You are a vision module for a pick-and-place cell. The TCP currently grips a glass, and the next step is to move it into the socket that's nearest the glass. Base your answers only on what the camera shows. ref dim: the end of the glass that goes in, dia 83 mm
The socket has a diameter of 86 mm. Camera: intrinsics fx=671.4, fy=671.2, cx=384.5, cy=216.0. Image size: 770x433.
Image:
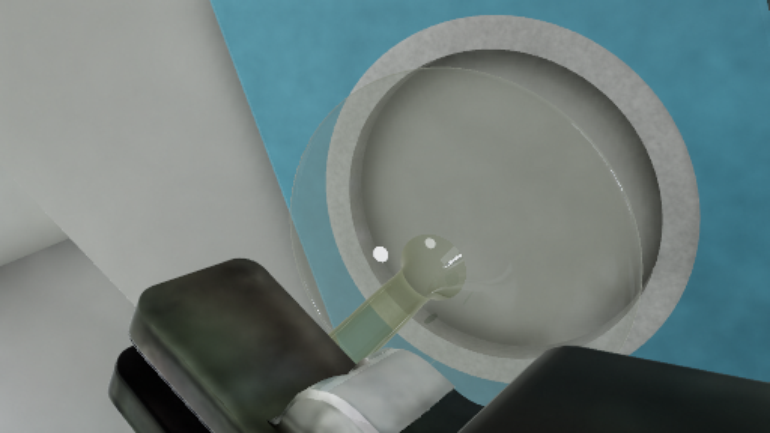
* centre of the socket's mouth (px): (489, 214)
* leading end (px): (447, 253)
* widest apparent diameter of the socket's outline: 327 px
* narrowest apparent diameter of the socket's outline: 294 px
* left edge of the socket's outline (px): (349, 191)
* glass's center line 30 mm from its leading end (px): (387, 309)
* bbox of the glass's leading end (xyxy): [295, 66, 643, 416]
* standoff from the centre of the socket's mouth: 32 mm
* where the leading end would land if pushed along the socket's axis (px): (493, 210)

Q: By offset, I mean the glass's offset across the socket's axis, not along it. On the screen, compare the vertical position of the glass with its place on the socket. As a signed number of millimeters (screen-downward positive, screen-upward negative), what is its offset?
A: -1 mm

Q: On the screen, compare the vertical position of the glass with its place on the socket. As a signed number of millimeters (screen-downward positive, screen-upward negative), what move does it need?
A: +1 mm

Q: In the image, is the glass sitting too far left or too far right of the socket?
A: Right

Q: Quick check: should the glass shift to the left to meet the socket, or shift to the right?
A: It should shift to the left.
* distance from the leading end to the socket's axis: 2 mm
